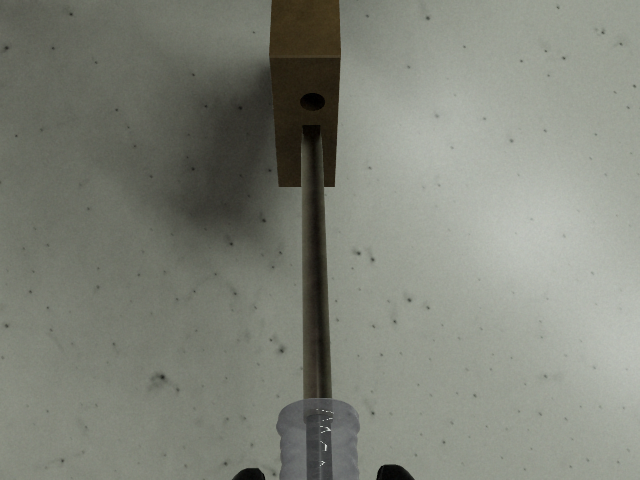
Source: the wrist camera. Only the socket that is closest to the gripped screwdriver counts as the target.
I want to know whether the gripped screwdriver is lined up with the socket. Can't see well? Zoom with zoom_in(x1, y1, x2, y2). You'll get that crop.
zoom_in(220, 10, 440, 230)
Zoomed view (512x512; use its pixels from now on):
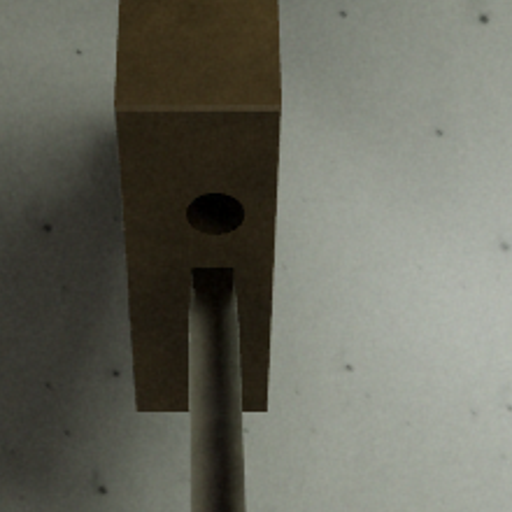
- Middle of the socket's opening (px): (215, 214)
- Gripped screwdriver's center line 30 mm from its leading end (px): (217, 498)
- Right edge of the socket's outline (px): (244, 214)
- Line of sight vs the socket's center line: 46°
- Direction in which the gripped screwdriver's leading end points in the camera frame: [-0.02, -0.77, 0.64]
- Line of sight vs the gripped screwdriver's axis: 41°
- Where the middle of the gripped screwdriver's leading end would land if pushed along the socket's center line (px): (212, 252)
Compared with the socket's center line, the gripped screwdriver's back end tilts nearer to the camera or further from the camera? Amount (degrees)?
Nearer, 7°
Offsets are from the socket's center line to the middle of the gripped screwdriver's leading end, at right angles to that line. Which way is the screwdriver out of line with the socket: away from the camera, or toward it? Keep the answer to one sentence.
It is out of line away from the camera.
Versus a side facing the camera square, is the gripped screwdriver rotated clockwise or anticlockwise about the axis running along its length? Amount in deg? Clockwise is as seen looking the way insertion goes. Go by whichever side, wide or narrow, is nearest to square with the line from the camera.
Clockwise, 1°
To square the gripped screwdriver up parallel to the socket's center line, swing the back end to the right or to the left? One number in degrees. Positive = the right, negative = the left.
-1
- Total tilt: 7°
